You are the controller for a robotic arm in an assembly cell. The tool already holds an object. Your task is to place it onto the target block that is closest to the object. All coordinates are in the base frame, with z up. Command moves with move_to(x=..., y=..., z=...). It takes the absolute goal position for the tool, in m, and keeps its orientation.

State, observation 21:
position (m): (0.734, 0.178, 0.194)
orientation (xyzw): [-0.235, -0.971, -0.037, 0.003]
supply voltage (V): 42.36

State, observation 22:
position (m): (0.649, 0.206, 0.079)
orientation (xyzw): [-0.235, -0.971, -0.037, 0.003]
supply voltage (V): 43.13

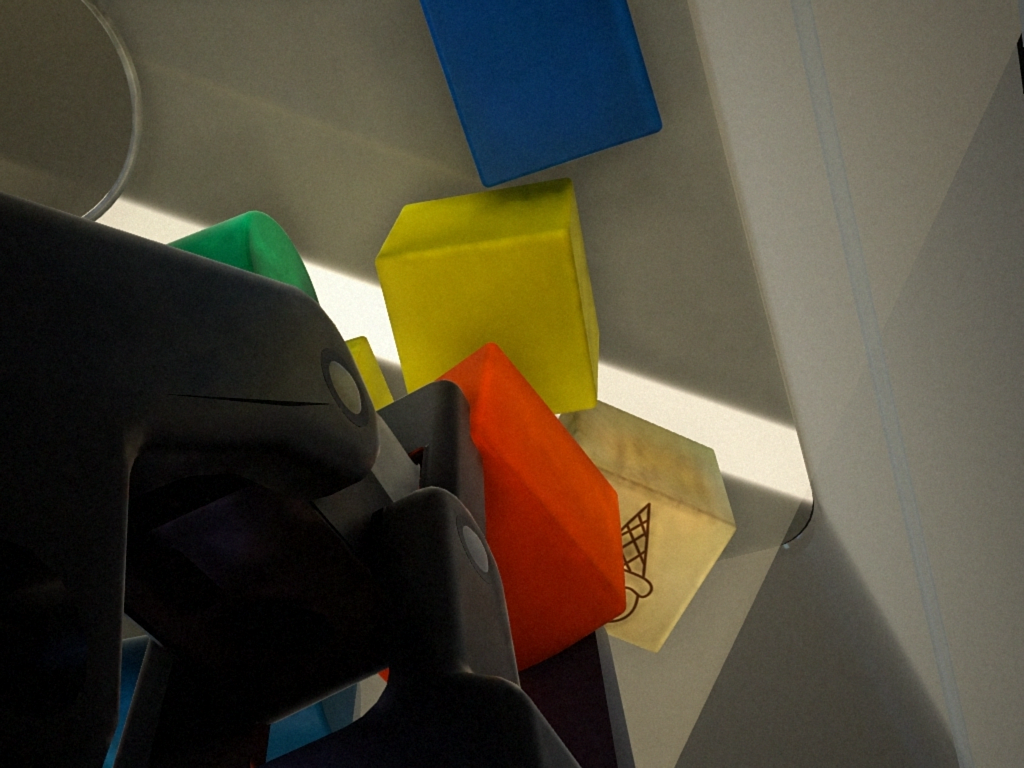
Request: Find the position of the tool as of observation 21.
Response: (0.734, 0.178, 0.194)
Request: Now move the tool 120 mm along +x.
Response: move_to(x=0.769, y=0.206, z=0.079)
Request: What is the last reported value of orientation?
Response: [-0.235, -0.971, -0.037, 0.003]
